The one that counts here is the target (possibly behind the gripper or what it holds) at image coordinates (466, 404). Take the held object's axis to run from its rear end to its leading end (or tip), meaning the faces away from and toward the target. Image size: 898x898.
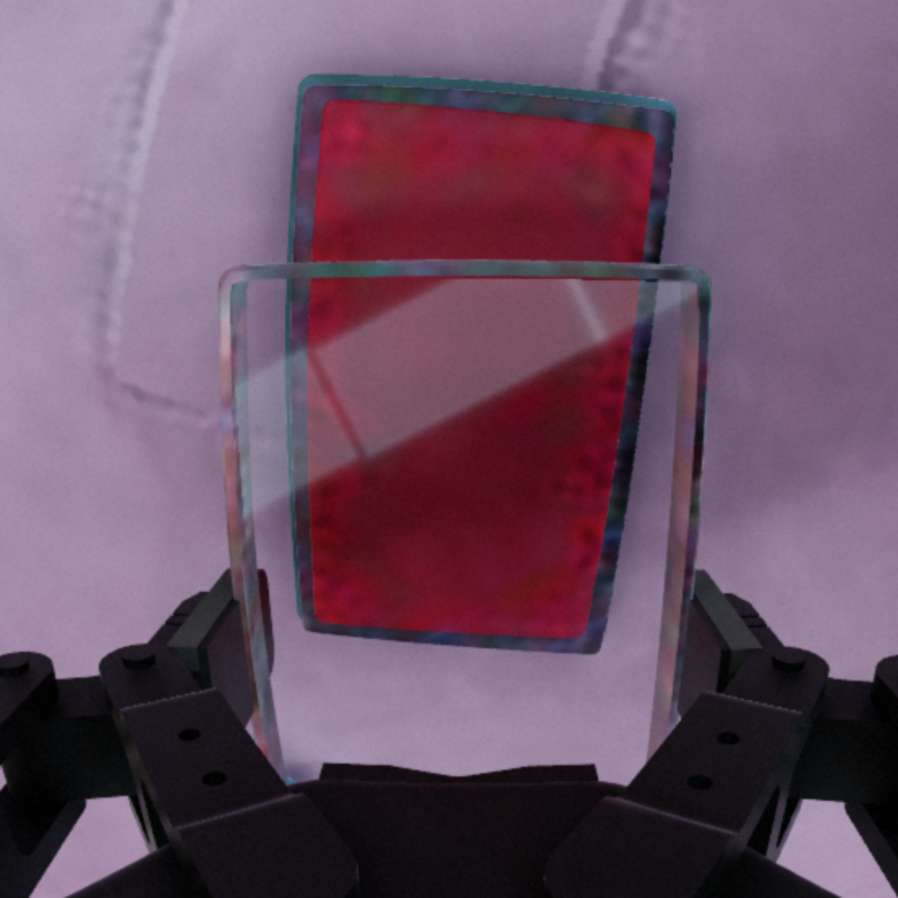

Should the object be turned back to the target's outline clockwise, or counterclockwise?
clockwise
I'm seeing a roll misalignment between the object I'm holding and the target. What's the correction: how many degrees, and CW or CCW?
4° CW
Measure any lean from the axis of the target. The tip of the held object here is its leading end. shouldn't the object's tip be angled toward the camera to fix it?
yes
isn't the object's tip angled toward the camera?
no
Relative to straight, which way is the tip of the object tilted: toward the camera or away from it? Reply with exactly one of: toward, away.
away
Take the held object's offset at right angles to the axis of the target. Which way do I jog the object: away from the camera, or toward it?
toward
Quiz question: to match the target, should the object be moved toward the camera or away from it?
Toward it
